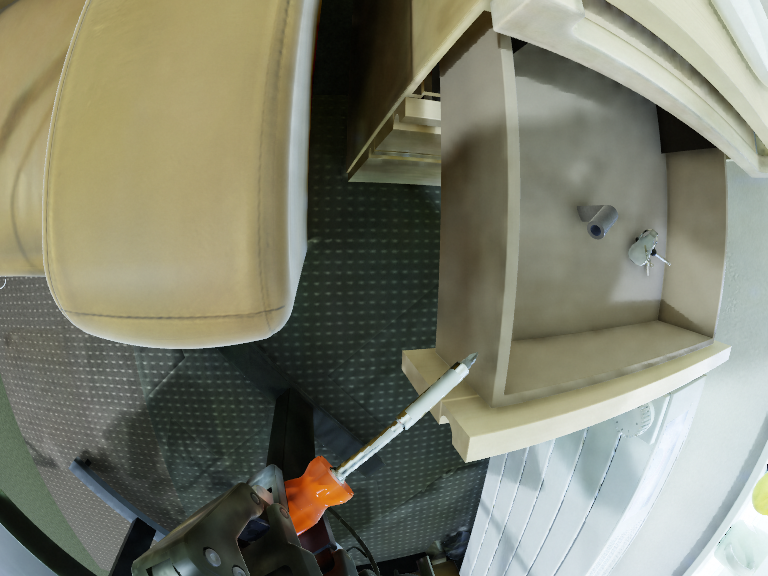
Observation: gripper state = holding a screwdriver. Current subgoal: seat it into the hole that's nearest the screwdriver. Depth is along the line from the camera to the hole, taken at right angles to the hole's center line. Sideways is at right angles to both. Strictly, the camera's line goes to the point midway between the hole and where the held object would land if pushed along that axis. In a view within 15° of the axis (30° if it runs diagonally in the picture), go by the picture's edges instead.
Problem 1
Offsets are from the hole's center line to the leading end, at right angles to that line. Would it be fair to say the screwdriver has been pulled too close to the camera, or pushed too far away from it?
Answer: pulled
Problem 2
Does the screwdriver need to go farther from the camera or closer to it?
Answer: Farther from the camera, by 2 mm.
